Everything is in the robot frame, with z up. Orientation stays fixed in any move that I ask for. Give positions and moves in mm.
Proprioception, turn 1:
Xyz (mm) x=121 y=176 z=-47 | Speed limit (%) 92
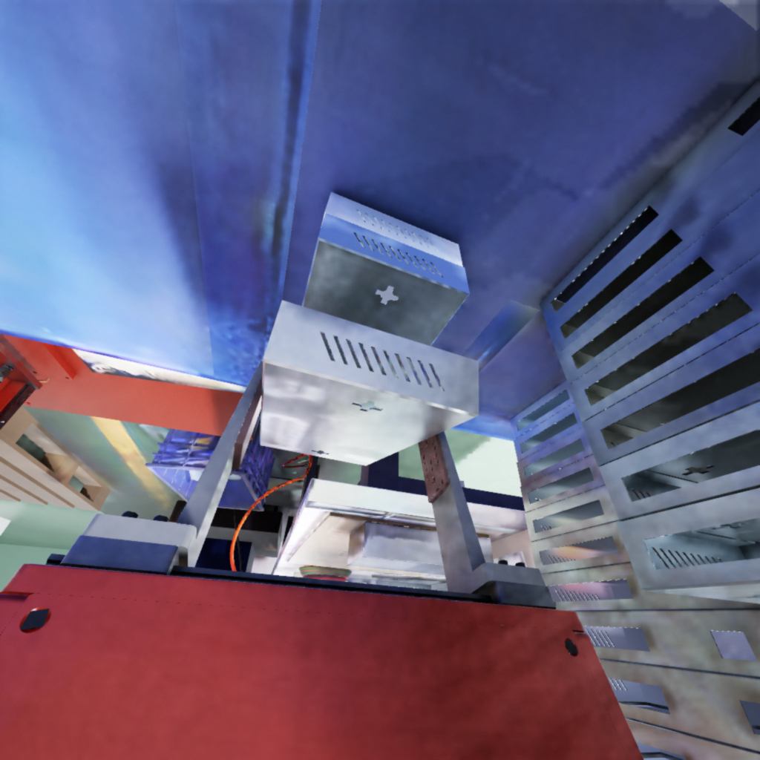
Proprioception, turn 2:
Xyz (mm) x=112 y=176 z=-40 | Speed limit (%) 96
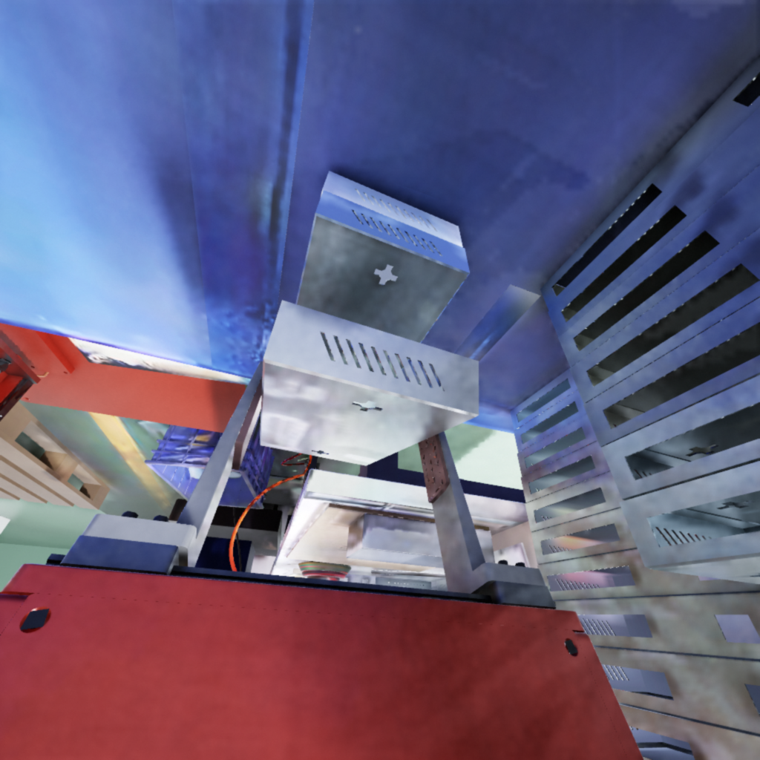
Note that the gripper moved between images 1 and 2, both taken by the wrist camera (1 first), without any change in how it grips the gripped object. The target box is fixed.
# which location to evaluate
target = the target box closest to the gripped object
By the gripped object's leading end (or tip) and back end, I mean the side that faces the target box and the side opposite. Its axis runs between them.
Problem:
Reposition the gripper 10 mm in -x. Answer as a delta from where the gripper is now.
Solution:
x=-10 y=0 z=0
